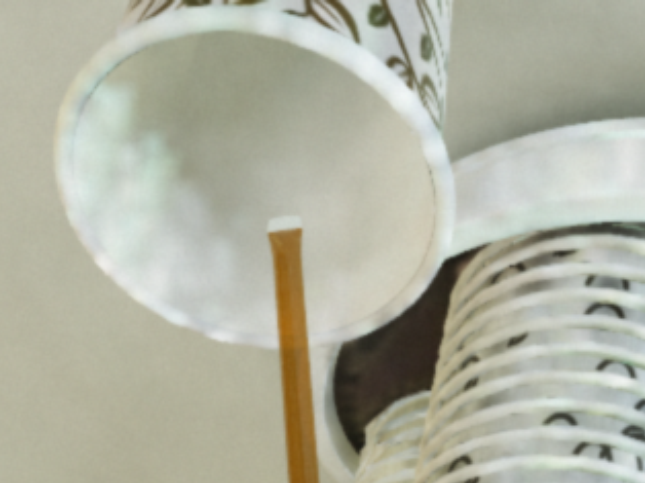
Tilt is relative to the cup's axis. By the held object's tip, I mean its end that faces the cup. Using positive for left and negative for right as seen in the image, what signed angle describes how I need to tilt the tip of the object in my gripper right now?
-14°
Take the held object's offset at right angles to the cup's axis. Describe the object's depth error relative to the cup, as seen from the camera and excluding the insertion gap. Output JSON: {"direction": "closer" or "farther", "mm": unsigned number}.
{"direction": "closer", "mm": 6.7}
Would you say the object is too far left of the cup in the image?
No
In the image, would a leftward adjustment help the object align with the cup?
Yes
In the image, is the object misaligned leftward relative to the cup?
No
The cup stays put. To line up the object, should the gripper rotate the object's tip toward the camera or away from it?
Rotate the tip 5° toward the camera.
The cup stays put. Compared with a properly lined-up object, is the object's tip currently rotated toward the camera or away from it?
The tip is rotated 5° away from the camera.
